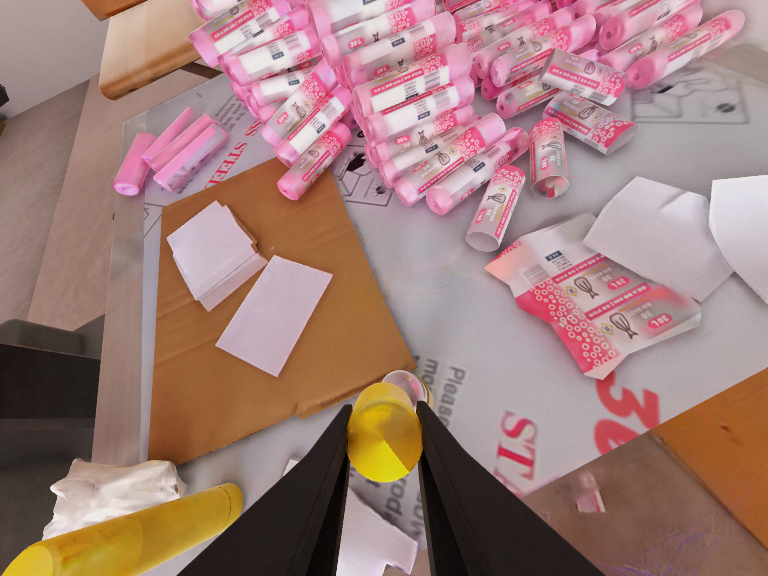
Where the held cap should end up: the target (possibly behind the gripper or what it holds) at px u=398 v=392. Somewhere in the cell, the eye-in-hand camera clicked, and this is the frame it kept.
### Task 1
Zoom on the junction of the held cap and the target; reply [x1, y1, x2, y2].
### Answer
[330, 360, 450, 480]
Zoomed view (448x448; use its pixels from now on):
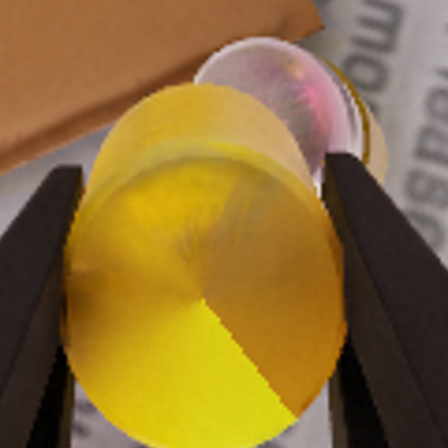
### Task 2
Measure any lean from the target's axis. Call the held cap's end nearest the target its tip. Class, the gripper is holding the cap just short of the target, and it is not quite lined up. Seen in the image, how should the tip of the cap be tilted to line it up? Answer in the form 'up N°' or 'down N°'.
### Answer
down 16.1°
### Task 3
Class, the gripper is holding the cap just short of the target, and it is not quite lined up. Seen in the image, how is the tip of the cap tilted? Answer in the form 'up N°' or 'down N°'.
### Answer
up 16.1°
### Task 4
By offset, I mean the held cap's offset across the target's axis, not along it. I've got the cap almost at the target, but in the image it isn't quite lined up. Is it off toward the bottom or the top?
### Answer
bottom
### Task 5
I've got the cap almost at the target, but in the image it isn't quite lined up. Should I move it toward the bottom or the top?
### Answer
top
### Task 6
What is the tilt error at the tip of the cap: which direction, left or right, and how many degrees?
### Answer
Left, 12.0°
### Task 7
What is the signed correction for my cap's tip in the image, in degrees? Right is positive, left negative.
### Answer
12.0°
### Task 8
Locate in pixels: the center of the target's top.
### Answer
(256, 119)
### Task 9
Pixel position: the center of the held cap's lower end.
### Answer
(199, 199)
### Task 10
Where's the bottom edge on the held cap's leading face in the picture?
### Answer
(199, 320)
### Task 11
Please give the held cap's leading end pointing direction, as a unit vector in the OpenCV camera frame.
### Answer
[-0.01, 0.16, 0.99]
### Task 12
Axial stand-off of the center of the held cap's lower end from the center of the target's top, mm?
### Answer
Can't tell exactly from nearly end-on: roughly 1 to 15 mm. A side view would help.
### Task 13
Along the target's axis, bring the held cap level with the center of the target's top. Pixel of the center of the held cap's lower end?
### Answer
(208, 199)
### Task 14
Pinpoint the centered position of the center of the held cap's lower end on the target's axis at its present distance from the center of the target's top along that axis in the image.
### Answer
(249, 116)
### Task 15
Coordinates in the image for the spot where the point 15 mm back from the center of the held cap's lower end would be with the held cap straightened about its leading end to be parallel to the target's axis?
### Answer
(169, 198)
